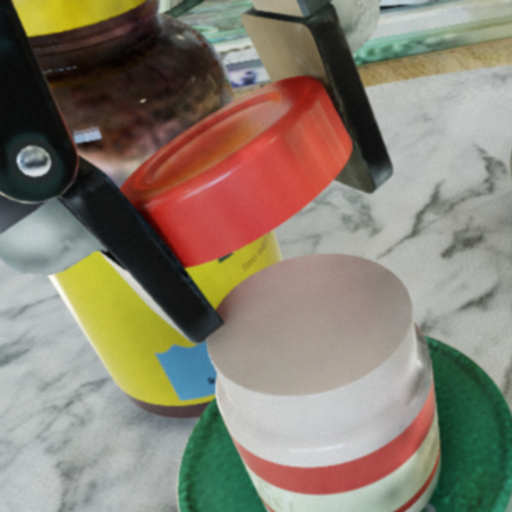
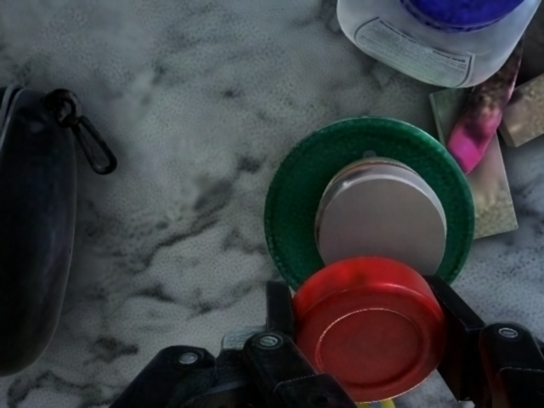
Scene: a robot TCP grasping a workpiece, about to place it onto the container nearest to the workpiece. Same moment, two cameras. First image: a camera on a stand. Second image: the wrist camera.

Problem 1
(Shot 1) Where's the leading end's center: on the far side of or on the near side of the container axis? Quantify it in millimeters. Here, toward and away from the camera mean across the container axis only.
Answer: Far side, 20 mm
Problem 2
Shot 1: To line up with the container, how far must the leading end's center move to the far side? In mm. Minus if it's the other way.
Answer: -20
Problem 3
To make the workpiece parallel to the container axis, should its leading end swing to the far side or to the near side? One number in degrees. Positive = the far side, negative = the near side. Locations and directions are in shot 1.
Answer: +13
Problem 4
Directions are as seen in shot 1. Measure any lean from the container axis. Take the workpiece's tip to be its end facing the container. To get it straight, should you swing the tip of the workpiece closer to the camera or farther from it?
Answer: farther
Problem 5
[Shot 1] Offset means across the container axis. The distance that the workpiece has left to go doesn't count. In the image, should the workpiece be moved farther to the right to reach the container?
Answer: Yes
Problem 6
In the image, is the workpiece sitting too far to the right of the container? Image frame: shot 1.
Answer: No
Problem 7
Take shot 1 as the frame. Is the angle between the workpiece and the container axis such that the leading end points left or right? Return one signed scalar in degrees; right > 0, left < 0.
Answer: +18
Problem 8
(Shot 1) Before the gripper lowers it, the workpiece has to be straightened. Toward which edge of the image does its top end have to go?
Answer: Right
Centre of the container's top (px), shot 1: (309, 316)
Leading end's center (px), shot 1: (255, 196)
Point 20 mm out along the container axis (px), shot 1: (286, 231)
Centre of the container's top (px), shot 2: (381, 240)
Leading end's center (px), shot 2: (360, 317)
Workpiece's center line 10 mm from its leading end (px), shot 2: (367, 341)
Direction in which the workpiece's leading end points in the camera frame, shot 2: [-0.04, -0.49, 0.87]
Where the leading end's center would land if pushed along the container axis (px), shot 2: (360, 299)
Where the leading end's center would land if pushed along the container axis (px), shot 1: (274, 260)
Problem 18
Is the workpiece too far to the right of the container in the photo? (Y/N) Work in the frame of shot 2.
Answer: N
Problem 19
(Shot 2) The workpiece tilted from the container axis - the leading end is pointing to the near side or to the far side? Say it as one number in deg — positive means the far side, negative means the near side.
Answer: -21
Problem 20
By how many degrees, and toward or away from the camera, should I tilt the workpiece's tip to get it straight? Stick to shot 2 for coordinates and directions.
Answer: 21 degrees, away from the camera.
